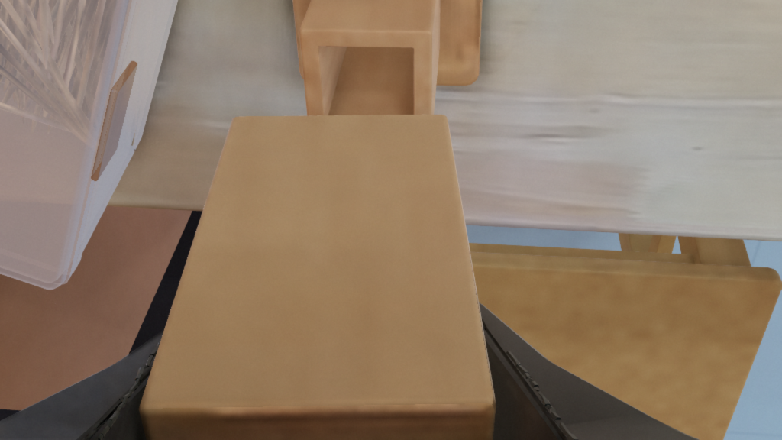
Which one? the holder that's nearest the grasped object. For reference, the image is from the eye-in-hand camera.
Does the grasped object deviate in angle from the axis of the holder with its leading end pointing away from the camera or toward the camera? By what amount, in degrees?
away, 6°
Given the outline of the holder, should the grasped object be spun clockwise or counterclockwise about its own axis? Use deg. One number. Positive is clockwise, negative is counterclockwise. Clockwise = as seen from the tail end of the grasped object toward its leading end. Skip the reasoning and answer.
-1
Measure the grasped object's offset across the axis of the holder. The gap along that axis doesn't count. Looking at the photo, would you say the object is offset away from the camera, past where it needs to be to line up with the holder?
Yes
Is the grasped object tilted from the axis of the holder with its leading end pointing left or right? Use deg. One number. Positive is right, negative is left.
-5
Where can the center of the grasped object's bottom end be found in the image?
(344, 206)
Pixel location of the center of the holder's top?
(367, 88)
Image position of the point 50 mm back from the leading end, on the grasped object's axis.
(335, 373)
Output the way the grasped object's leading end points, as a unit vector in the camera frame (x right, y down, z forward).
[-0.02, -0.54, 0.84]
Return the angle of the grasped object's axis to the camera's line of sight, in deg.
32°
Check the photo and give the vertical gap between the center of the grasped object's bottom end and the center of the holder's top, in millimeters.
41 mm
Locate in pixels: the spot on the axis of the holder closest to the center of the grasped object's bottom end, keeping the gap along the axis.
(346, 187)
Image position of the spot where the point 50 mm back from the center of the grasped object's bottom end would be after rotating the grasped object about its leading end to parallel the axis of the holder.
(304, 392)
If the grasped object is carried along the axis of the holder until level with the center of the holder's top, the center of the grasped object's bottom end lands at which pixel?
(365, 106)
